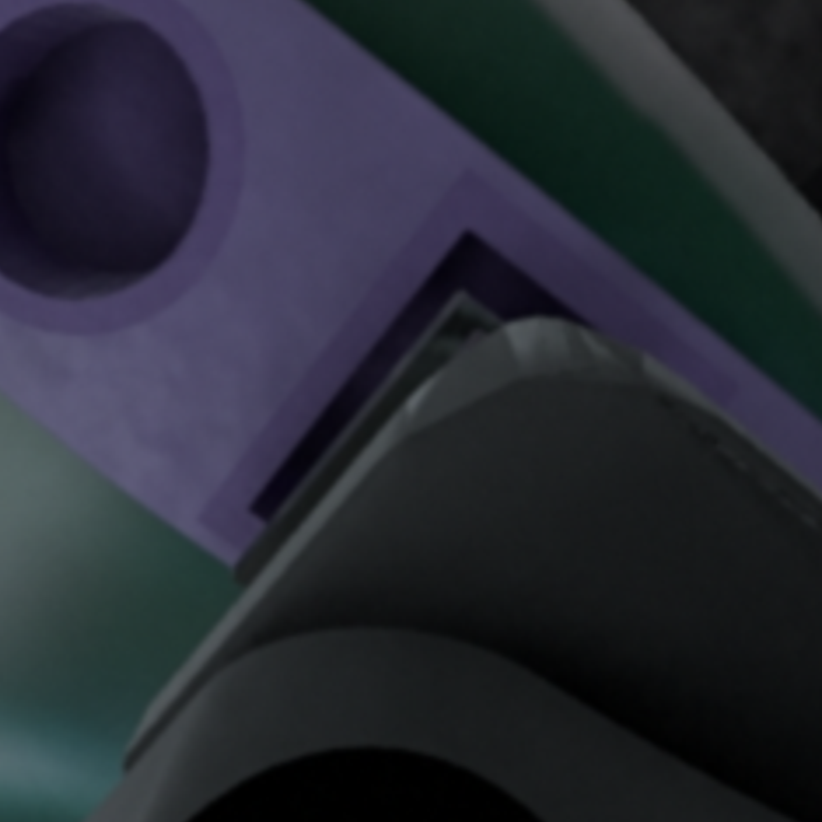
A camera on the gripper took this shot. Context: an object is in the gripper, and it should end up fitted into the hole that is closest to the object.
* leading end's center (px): [455, 513]
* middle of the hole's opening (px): [468, 460]
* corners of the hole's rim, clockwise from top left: [467, 226], [690, 402], [471, 653], [246, 509]
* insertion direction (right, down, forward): [-0.13, -0.13, 0.98]
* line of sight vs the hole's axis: 21.9 degrees
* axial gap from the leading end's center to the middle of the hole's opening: 8.0 mm
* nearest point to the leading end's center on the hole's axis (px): [472, 481]
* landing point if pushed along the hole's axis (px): [452, 491]
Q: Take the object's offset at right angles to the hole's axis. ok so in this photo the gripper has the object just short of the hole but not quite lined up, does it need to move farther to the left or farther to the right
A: farther to the right
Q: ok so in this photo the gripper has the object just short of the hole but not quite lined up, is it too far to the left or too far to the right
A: too far to the left
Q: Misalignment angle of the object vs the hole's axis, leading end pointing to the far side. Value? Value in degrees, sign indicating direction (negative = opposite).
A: -6.7
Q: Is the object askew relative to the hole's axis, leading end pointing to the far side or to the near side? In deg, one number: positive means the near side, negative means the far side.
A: +6.7
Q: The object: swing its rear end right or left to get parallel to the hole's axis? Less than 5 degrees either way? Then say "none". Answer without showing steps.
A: none
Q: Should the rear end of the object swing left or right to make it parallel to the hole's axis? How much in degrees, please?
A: left, 3.5 degrees
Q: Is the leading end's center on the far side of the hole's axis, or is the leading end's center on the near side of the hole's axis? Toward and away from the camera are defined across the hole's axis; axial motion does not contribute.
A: far side
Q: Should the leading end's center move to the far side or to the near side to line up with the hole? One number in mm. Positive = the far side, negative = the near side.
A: -4.6
